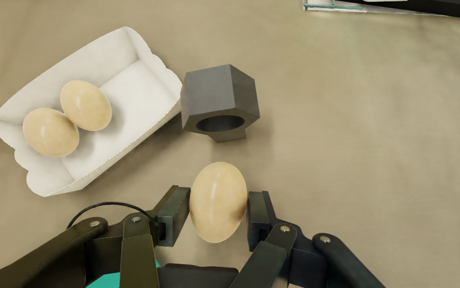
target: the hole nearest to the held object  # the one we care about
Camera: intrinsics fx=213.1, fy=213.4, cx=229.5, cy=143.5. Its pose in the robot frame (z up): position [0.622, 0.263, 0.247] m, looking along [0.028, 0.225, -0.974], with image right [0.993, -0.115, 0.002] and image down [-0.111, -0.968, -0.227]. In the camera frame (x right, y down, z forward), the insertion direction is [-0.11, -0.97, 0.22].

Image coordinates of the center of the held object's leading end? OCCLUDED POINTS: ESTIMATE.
(224, 162)

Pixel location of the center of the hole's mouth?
(220, 124)

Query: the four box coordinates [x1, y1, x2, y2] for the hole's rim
[195, 115, 244, 131]

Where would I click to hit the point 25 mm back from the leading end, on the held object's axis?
(219, 195)

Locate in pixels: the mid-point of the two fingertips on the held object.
(219, 197)

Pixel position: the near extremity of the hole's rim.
(219, 115)

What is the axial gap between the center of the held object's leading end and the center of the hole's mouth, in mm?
33.9 mm

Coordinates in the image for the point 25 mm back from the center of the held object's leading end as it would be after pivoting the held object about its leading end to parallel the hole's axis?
(227, 196)

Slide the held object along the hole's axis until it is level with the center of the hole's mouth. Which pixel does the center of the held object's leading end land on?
(219, 119)

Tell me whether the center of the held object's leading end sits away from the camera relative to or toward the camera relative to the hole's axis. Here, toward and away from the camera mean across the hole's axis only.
Toward

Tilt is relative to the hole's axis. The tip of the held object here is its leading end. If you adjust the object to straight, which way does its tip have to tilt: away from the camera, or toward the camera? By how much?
Away from the camera, 15 degrees

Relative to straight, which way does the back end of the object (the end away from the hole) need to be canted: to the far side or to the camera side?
Camera side

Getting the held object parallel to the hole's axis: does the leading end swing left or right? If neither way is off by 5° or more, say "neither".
Left

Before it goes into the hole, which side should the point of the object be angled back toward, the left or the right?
It should be angled back toward the left.

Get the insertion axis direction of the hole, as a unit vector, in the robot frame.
[0.00, 1.00, 0.00]

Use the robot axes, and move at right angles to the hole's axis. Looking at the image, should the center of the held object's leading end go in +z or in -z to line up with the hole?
-z

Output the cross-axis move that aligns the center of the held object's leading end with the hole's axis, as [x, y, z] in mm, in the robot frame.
[0.3, 0.0, -13.1]

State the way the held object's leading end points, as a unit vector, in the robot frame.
[0.26, 0.93, 0.25]

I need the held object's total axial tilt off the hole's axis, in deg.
21°
